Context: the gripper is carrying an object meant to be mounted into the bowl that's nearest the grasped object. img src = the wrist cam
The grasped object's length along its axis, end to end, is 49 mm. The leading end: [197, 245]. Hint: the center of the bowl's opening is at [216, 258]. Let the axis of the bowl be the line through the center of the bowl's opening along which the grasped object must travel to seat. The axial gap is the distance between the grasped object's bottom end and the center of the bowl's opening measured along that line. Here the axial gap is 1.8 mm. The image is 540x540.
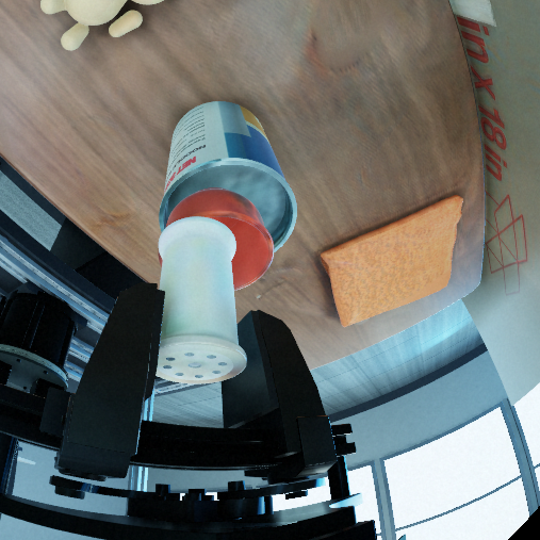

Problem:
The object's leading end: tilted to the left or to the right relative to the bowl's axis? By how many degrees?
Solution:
Right, 1°

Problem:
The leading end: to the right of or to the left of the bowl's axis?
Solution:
Left

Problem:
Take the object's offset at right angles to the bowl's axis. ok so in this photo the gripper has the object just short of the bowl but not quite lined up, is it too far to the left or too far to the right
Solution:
too far to the left

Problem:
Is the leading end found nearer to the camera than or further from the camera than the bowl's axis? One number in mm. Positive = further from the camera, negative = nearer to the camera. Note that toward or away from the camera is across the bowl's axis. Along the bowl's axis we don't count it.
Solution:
-9.3

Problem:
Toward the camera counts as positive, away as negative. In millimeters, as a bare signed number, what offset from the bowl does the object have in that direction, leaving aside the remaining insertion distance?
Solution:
9.3
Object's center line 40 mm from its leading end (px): [195, 339]
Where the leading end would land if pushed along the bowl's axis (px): [197, 242]
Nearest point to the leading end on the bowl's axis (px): [216, 262]
